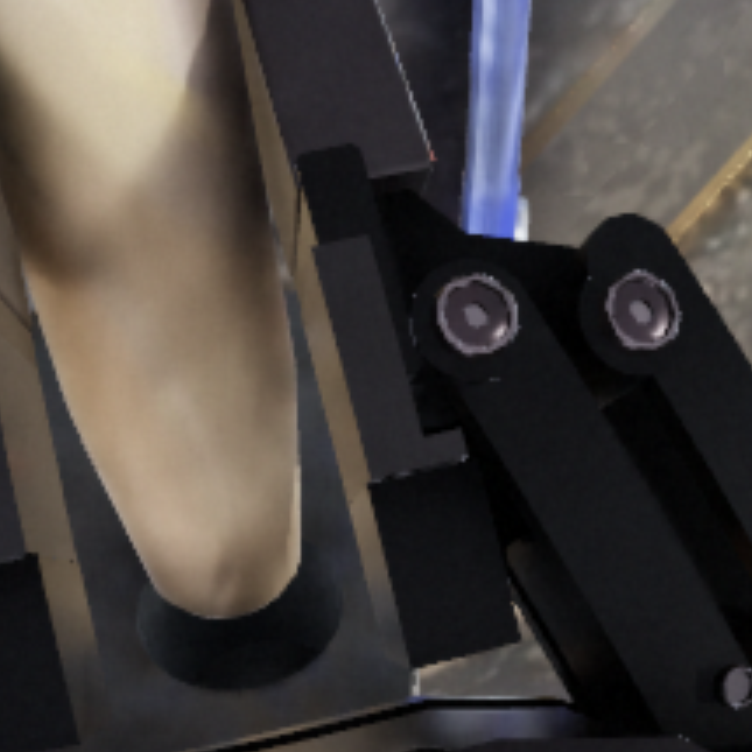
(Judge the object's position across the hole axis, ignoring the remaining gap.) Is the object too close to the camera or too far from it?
Too far

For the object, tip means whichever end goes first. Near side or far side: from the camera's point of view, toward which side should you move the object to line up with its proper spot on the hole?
Near side

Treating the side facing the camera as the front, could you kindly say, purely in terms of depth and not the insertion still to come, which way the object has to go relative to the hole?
Toward the front
